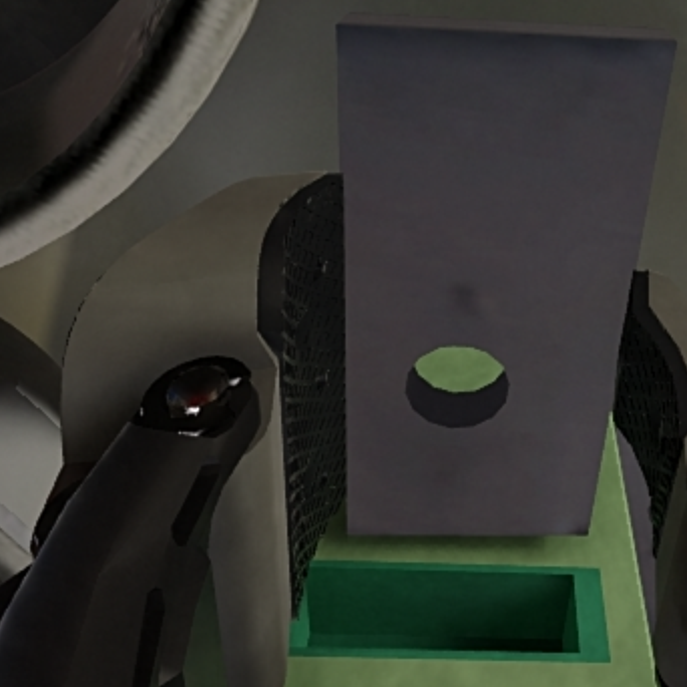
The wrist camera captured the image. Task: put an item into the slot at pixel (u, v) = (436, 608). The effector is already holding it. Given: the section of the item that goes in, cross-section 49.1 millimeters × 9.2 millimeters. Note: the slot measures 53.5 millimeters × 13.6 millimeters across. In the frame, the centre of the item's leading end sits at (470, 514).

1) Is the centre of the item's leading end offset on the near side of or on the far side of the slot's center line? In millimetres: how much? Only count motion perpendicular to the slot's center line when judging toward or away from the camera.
14.4 mm to the far side

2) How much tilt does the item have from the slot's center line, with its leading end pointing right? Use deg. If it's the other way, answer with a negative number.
1

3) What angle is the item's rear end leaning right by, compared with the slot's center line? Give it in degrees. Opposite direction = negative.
-1

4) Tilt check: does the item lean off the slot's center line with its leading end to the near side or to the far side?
Near side

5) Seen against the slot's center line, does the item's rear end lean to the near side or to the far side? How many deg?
3° to the far side

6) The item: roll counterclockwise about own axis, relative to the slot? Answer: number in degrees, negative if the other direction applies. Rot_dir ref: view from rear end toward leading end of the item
1
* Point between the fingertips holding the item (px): (488, 284)
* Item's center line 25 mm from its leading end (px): (474, 420)
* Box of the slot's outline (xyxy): [281, 566, 580, 653]
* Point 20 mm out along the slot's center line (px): (439, 538)
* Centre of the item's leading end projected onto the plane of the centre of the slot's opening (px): (468, 532)
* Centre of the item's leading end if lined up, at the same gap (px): (437, 589)
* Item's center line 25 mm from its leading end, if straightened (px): (476, 426)
